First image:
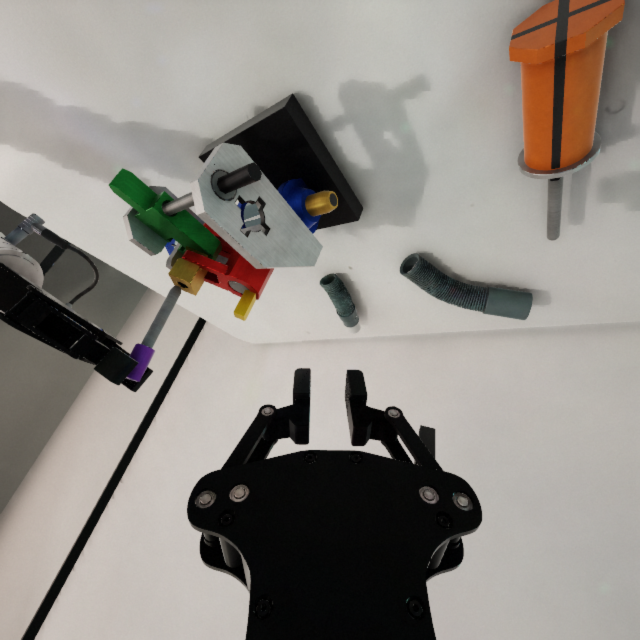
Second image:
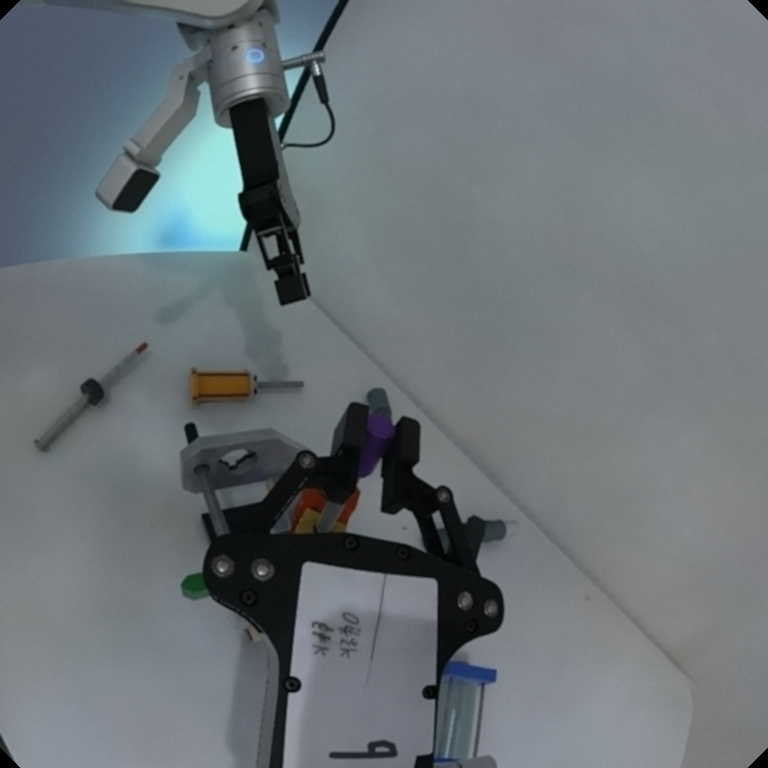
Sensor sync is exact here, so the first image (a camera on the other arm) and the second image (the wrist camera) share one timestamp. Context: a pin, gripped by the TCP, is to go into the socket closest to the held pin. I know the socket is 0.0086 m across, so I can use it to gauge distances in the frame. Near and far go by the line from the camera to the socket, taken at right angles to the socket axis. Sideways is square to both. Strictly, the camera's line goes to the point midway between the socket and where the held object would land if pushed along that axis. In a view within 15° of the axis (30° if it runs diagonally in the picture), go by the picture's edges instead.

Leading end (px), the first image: (178, 287)
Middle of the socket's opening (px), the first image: (182, 285)
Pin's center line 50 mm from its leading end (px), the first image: (147, 344)
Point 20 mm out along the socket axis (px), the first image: (169, 306)
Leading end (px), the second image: (321, 530)
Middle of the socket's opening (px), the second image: (322, 529)
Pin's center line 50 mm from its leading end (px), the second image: (355, 469)
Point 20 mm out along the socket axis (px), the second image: (333, 511)
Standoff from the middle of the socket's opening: 3 mm
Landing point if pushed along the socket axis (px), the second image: (319, 532)
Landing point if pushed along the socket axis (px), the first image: (179, 284)
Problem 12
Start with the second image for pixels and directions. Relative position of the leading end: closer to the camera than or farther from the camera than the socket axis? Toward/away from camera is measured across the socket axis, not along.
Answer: Closer
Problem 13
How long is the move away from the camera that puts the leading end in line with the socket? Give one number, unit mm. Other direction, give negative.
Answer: 2
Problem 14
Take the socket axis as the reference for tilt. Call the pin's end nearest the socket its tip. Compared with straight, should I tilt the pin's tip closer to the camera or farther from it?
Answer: Farther from the camera.
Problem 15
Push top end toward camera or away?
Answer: toward
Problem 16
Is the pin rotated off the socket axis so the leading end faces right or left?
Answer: Right
